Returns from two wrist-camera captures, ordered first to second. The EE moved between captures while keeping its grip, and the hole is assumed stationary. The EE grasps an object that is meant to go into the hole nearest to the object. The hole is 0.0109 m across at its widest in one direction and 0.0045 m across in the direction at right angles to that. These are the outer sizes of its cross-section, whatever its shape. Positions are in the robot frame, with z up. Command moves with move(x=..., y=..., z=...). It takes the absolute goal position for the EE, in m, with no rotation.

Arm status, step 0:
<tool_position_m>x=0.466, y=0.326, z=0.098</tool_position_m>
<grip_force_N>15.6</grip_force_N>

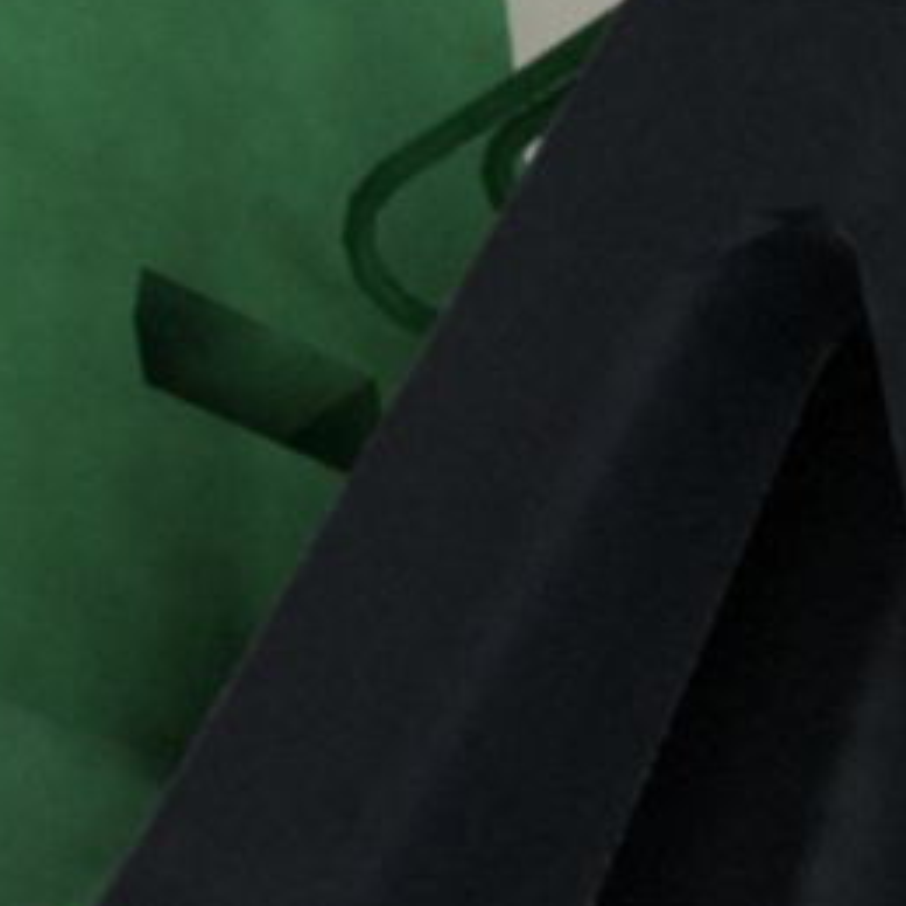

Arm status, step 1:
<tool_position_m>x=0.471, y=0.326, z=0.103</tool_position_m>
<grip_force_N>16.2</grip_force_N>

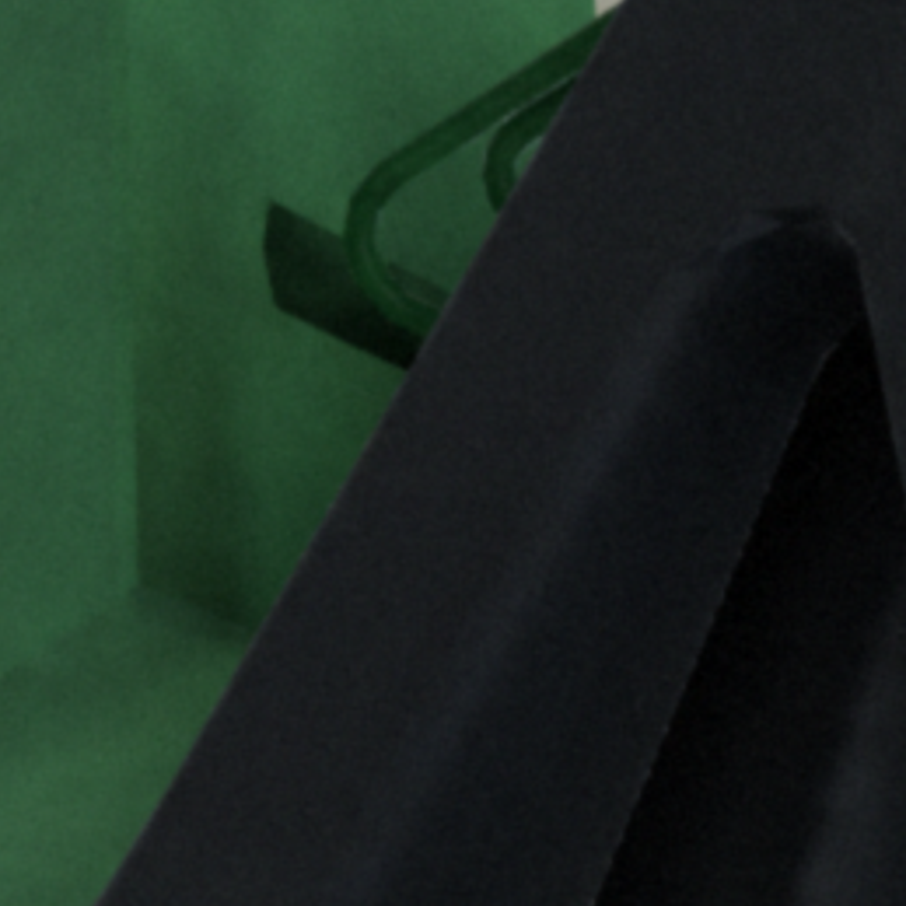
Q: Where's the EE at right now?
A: x=0.471, y=0.326, z=0.103
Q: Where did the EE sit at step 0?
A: x=0.466, y=0.326, z=0.098
